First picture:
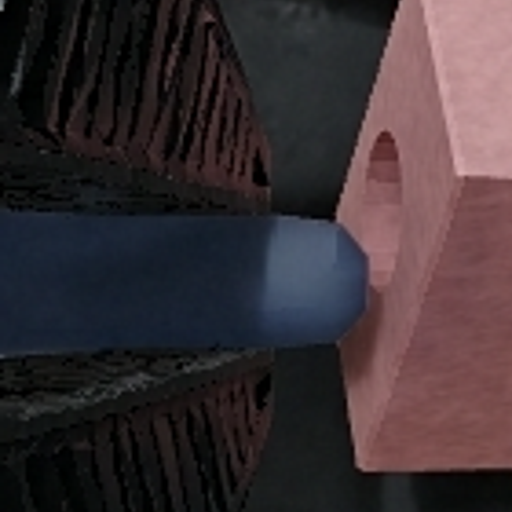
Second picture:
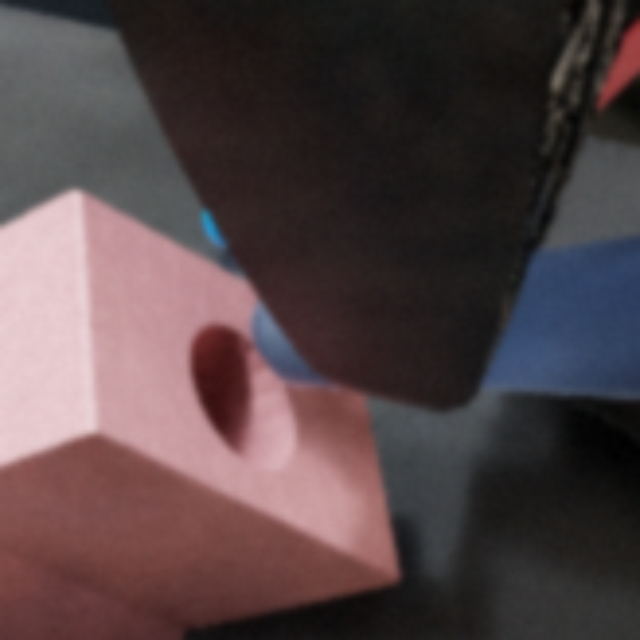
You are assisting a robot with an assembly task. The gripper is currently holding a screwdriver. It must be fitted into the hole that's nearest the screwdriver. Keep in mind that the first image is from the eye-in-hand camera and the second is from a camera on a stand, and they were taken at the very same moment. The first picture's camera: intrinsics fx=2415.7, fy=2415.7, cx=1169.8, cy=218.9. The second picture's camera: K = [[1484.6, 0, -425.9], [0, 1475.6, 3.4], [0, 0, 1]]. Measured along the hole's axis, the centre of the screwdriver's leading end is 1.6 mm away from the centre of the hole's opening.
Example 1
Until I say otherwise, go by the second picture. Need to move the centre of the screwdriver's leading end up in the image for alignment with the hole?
No

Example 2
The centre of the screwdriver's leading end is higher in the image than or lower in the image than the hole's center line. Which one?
Higher

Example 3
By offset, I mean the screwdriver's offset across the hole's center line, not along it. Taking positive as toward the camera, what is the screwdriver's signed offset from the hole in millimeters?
-5 mm

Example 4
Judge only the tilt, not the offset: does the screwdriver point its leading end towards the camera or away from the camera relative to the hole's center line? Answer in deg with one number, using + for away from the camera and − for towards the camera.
-7
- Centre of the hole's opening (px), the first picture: (381, 210)
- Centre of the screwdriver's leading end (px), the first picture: (367, 282)
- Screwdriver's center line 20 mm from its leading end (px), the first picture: (96, 280)
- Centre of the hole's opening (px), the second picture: (243, 395)
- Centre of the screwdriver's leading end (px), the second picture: (261, 332)
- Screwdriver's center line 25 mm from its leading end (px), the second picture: (583, 319)
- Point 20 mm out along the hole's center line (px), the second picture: (457, 319)
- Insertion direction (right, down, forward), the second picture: [-0.52, 0.48, 0.71]
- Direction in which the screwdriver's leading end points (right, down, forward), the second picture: [-0.67, 0.20, 0.71]
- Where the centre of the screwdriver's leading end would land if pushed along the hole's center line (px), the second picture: (246, 338)
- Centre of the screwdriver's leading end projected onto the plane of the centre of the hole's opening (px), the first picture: (387, 282)
